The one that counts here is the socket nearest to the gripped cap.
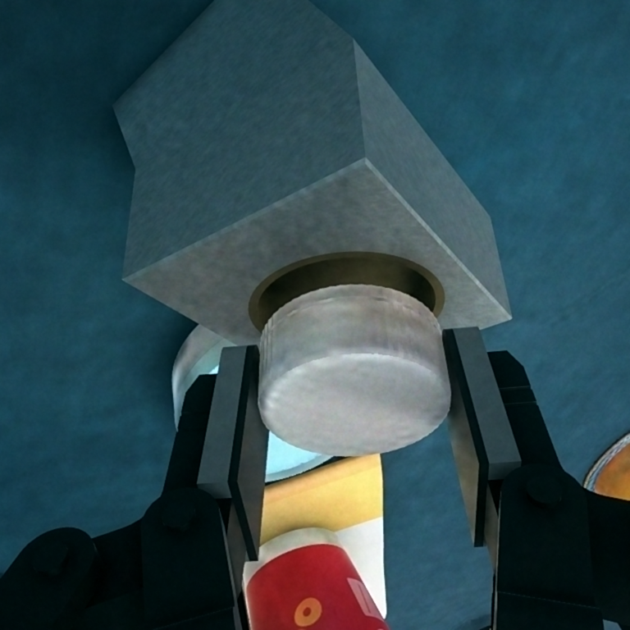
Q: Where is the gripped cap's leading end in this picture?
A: [350, 344]
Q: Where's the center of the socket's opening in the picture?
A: [346, 309]
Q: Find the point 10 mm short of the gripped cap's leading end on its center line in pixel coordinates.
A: [353, 383]
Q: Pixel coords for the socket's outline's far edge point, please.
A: [349, 350]
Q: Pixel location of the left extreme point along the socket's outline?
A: [258, 316]
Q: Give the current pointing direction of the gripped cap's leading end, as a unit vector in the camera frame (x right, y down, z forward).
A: [-0.02, -0.77, 0.64]
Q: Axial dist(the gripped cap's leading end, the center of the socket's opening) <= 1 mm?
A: No
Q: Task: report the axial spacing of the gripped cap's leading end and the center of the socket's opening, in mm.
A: 10 mm
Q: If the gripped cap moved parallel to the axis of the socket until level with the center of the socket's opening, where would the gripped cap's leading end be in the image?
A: [347, 304]
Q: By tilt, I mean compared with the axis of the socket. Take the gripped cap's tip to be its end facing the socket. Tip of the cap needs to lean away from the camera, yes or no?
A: No
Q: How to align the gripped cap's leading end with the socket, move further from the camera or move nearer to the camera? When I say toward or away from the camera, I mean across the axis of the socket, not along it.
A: Further
